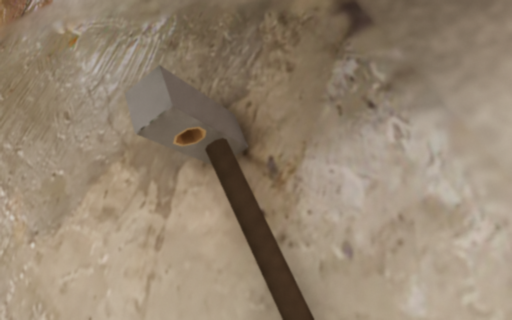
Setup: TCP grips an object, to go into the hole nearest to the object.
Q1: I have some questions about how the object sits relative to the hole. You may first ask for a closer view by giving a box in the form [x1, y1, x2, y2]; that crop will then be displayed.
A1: [140, 60, 270, 190]
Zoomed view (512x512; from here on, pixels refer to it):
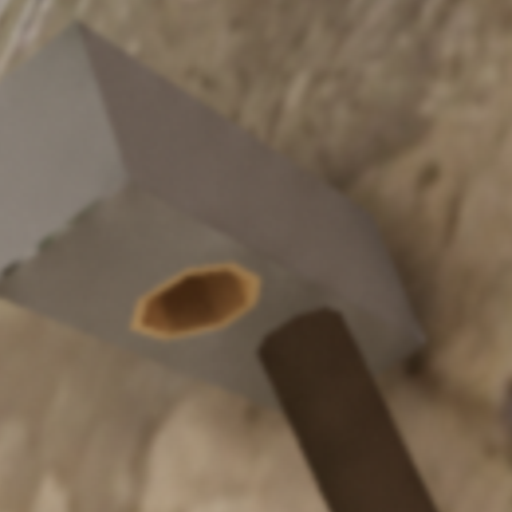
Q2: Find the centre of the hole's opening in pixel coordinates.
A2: (196, 303)
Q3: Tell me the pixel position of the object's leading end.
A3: (299, 332)
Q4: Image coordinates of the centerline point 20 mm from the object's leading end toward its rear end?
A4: (363, 468)
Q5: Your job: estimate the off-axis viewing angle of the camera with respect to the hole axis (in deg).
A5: 57 deg
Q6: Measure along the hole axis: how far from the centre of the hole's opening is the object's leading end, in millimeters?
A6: 13.0 mm
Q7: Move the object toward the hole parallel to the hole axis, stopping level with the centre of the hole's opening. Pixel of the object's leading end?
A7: (269, 252)
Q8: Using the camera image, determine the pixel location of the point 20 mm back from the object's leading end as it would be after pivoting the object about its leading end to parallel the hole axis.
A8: (348, 465)
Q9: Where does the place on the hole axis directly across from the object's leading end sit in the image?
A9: (223, 383)
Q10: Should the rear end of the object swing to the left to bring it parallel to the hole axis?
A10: yes
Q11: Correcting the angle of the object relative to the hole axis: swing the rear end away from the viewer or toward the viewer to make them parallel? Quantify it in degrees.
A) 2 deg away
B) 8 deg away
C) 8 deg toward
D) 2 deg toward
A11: C
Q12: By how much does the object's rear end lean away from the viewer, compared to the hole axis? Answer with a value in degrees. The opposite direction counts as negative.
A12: 8
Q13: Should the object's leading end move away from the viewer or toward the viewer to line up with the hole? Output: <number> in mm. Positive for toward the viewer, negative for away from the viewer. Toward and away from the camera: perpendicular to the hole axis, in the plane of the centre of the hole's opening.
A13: -5.9
